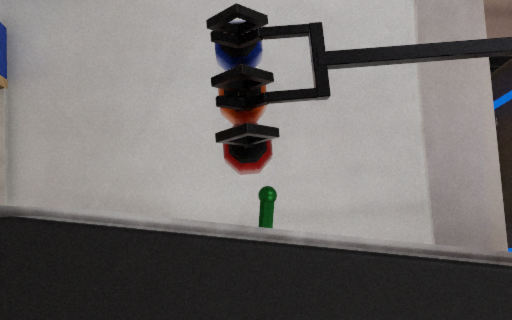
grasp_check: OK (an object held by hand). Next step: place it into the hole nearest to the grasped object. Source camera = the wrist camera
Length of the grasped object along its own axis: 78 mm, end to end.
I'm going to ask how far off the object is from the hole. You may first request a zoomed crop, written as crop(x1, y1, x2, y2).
crop(130, 40, 350, 260)
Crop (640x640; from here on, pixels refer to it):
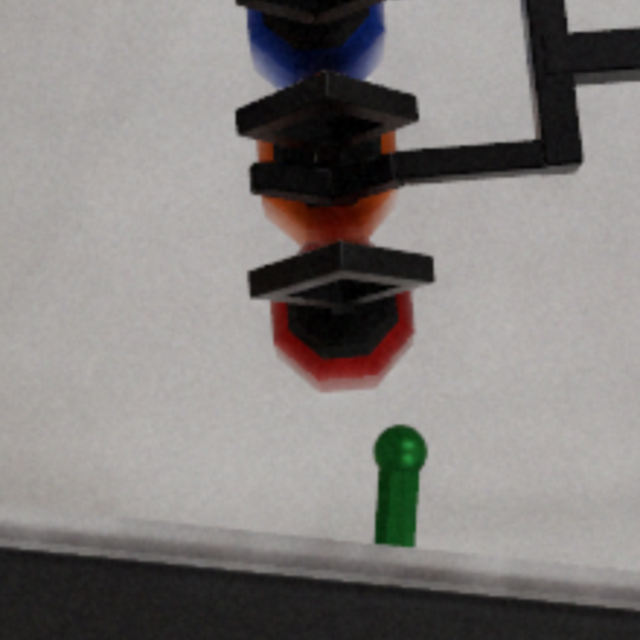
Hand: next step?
Tilt the object's back end 9° right and 10° closer to the camera, pivoting on its leading end. Move the object 4.7 mm left and 2.3 mm farther from the camera. Then slide it straight in.
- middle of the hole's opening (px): (328,128)
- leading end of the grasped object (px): (402,424)
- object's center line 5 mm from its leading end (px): (398,475)
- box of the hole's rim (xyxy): [270, 109, 385, 146]
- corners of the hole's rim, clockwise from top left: (270,133), (328,109), (385,124), (328,146)
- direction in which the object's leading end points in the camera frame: [0.07, -1.00, 0.00]
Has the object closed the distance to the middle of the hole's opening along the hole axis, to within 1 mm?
no
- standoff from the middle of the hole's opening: 31.7 mm
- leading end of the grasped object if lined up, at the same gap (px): (355,431)
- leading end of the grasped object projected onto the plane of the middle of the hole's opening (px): (373,117)
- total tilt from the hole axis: 13°
